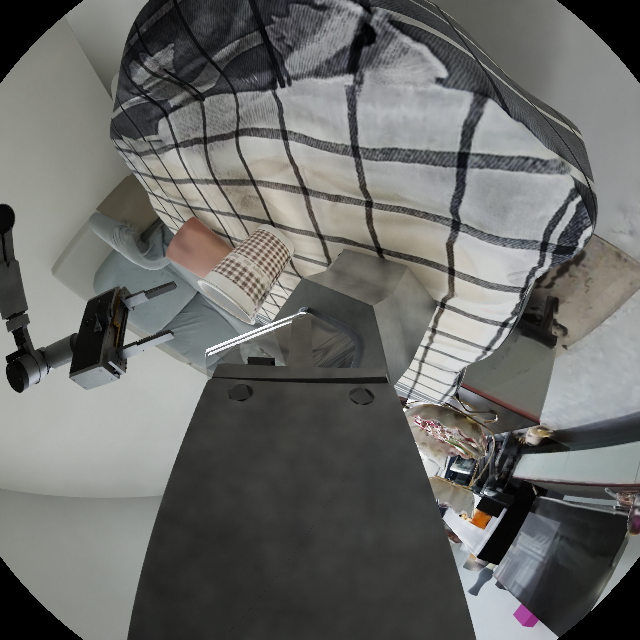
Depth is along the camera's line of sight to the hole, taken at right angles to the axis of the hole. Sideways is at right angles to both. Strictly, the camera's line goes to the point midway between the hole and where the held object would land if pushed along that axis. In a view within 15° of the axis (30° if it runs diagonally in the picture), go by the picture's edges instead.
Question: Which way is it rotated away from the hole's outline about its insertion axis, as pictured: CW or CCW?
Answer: CW
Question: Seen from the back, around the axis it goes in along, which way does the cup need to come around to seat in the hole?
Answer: Counterclockwise
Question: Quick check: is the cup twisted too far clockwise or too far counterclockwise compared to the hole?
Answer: clockwise
